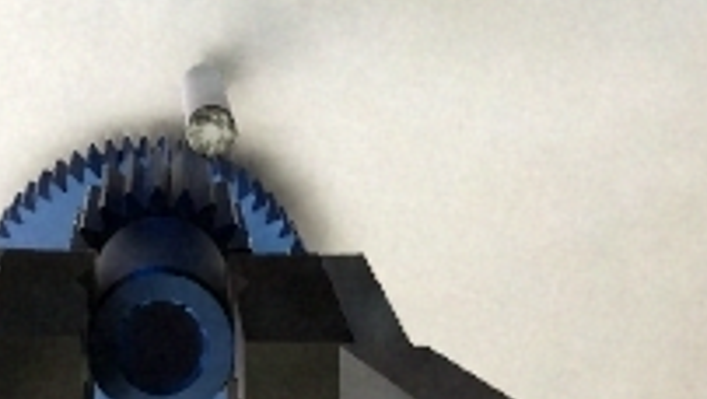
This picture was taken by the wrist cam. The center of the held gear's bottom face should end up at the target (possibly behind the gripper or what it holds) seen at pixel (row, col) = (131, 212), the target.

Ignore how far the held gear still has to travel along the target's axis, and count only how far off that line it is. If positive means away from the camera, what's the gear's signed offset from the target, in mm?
+4 mm
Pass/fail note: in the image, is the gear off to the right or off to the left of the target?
Off to the left
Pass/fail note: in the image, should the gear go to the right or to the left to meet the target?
To the right
